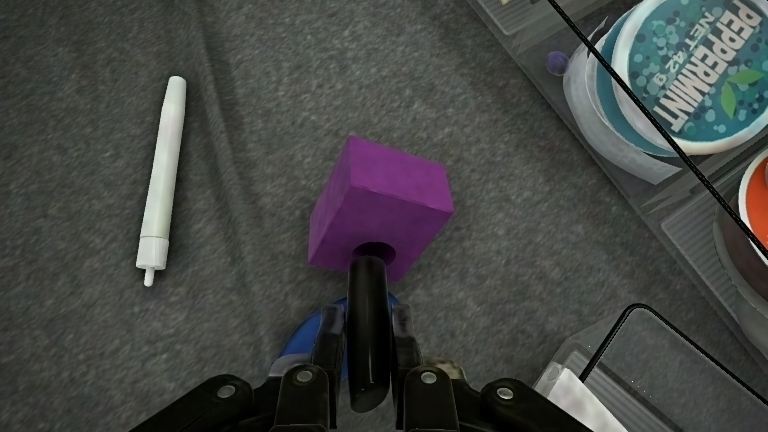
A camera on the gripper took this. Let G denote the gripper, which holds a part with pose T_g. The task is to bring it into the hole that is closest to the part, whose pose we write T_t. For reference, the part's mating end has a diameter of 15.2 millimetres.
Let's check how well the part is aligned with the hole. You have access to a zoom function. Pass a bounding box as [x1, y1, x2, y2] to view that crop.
[240, 180, 480, 420]
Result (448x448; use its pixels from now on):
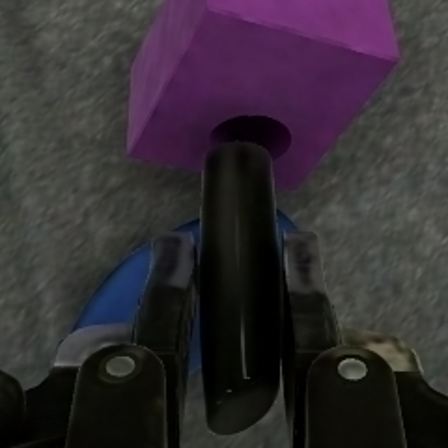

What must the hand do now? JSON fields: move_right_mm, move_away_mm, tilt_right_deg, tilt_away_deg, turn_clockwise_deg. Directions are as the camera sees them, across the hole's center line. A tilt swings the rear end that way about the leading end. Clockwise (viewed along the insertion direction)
{"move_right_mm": 2.8, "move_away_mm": 2.4, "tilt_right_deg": 2, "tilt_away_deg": -5, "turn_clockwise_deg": 0}
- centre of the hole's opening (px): [249, 141]
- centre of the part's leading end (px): [237, 158]
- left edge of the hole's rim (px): [207, 144]
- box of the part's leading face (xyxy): [203, 140, 271, 175]
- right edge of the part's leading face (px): [271, 157]
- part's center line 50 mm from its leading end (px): [240, 405]
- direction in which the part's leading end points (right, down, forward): [-0.03, -0.80, 0.60]
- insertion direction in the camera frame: [-0.07, -0.73, 0.67]
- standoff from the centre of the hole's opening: 6 mm
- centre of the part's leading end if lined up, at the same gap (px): [251, 164]
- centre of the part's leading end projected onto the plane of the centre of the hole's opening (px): [236, 135]
